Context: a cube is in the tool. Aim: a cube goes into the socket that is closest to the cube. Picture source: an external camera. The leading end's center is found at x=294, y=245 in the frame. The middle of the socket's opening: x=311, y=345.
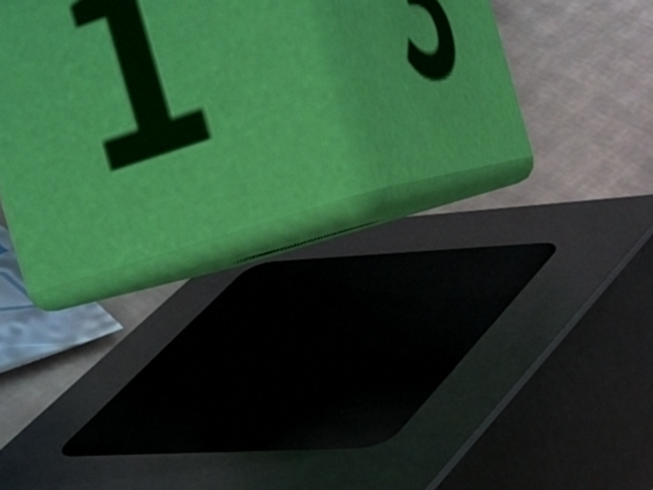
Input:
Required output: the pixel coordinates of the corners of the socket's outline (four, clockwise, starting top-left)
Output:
x=43, y=457, x=253, y=263, x=573, y=237, x=384, y=447
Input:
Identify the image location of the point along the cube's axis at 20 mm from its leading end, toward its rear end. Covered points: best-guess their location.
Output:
x=263, y=137
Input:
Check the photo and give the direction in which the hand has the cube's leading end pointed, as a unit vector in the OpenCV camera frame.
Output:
[0.27, 0.96, 0.04]
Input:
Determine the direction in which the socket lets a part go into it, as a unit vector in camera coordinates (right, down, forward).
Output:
[0.31, 0.86, 0.40]
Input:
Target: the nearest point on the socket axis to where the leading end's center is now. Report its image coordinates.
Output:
x=274, y=250
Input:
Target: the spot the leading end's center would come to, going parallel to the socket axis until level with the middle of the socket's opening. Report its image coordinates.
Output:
x=330, y=340
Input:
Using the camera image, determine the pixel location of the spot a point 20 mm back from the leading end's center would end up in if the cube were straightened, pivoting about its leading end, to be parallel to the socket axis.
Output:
x=255, y=145
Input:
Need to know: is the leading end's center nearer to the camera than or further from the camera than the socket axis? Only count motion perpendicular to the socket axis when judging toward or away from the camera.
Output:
nearer
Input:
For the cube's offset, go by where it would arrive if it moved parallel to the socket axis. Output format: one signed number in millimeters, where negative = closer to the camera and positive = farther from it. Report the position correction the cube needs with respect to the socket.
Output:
0.9
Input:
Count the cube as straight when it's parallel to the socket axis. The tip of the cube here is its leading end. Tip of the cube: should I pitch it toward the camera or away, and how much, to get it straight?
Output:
Away, 21°
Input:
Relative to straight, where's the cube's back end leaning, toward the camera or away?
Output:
It's leaning away from the camera.
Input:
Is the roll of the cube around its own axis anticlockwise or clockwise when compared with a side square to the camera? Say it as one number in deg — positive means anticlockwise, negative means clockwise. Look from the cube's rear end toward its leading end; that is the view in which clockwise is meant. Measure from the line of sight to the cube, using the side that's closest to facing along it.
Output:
-31
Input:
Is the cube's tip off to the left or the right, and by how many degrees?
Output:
The left, 5°
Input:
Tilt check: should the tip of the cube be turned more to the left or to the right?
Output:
right
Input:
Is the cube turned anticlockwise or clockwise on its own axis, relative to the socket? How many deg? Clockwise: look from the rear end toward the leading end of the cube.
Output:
9° anticlockwise
